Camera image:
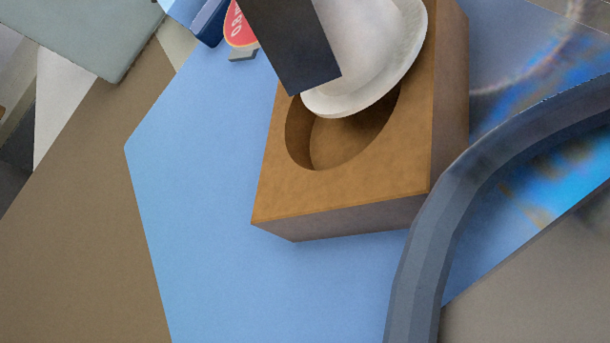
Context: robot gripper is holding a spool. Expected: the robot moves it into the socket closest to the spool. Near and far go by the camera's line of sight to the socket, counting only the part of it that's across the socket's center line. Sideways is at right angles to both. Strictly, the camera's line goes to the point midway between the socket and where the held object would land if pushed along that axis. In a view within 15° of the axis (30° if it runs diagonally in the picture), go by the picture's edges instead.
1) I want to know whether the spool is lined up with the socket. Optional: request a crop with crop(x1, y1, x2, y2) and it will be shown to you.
crop(190, 0, 530, 340)
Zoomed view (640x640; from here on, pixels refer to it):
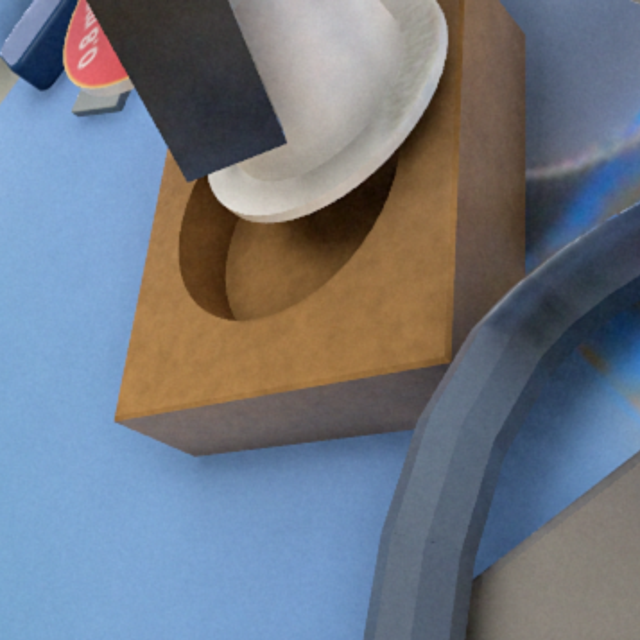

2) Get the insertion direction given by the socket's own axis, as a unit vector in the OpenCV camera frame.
[0.67, 0.39, 0.63]

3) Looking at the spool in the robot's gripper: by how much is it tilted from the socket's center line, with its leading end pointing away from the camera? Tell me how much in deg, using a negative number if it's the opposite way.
-3

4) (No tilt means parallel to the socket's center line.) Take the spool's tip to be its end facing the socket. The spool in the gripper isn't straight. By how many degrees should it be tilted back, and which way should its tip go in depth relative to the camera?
3°, tip away from the camera

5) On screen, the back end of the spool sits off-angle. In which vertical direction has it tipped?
Up

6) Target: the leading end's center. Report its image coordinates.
(321, 101)

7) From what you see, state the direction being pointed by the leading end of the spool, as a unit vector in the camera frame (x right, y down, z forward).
[0.66, 0.45, 0.60]

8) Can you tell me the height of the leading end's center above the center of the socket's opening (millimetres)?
3.3 mm

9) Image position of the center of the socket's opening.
(279, 192)

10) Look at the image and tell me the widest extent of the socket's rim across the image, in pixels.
286 px

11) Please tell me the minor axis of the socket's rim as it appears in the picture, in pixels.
173 px

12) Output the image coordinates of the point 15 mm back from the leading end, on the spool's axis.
(268, 47)

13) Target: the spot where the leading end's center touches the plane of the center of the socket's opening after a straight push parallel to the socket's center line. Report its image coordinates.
(332, 111)

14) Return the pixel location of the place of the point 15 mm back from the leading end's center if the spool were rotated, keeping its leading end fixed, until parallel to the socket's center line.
(267, 52)

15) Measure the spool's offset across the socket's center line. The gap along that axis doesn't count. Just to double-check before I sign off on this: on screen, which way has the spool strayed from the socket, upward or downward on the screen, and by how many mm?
Upward, 16.9 mm

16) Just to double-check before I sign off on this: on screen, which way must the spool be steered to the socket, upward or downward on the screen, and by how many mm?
Downward, 16.9 mm
